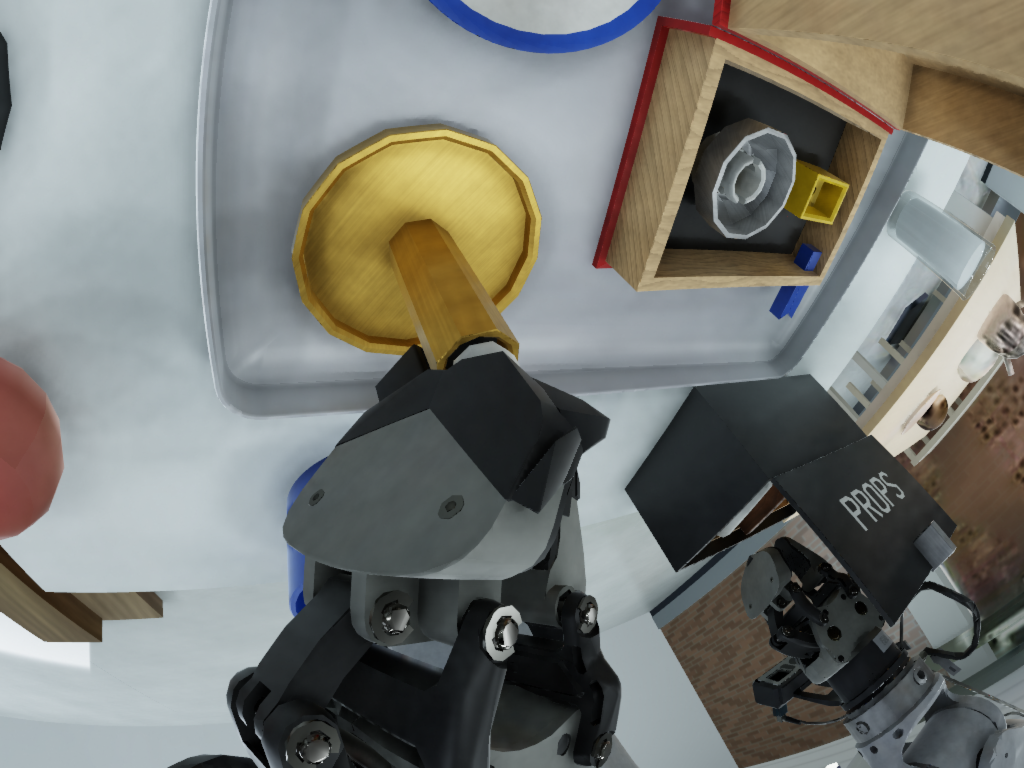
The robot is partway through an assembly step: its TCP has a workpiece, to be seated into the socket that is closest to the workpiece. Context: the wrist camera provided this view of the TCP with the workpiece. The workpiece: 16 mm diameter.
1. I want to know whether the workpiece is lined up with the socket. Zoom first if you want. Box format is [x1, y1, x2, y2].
[430, 270, 560, 400]
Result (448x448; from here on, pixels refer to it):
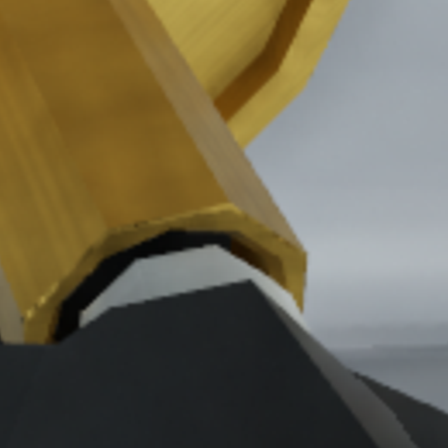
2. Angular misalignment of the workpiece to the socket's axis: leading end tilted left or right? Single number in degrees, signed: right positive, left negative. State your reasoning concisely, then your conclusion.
Leading end at (173, 319)
10 mm back along its center line: (214, 416)
If it were straight, that would be at (220, 411)
The difference has a component of 7.7 px left
At about 14.2 px/mm, that's 7.7 / 14.2 = 0.5 mm
Its tail end leans asin(0.5 / 10) = 3° that way, so its leading end points right
=> 3
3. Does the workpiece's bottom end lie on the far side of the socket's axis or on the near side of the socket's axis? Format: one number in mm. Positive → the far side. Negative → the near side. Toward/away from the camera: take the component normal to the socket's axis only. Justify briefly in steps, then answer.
Leading end at (173, 319), socket at (169, 332)
Gap along the axis ≈ 3.2 mm
Pushed straight in, it lands at (159, 292)
Its miss has a component of 39.8 px to the near side
Scale that way ≈ 9.08 px/mm
Offset = 39.8 / 9.08 = 4.4 mm
=> -4.4
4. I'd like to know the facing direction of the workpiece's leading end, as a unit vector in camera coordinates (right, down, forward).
[-0.33, -0.71, 0.62]
